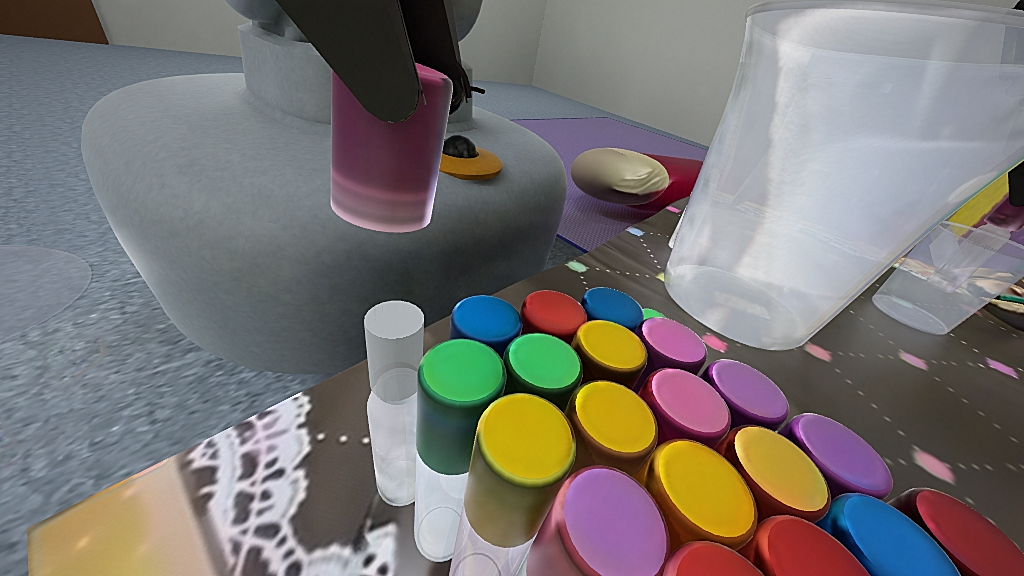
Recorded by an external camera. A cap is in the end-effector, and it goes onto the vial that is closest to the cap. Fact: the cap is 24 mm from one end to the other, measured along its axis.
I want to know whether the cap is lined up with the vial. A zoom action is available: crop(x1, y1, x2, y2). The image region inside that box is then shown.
crop(210, 70, 530, 390)
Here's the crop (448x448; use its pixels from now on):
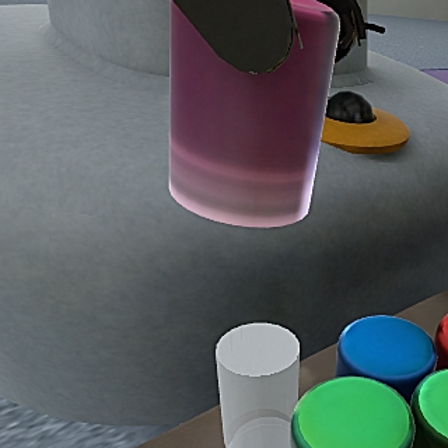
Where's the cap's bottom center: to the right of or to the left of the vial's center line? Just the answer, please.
left
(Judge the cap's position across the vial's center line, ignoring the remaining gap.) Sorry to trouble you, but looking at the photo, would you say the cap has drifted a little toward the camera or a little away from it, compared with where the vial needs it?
away
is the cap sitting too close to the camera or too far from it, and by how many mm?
too far from the camera, 0.9 mm
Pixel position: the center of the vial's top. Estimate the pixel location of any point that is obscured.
(259, 348)
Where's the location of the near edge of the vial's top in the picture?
(260, 376)
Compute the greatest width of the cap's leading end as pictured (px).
141 px
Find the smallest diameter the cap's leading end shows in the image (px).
57 px
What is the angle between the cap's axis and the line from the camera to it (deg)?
65 degrees
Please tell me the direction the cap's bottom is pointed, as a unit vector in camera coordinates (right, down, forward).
[-0.28, 0.80, 0.54]
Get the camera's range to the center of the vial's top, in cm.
8.3 cm
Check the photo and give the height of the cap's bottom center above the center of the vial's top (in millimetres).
25.4 mm
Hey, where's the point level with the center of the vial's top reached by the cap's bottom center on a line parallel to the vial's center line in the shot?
(249, 344)
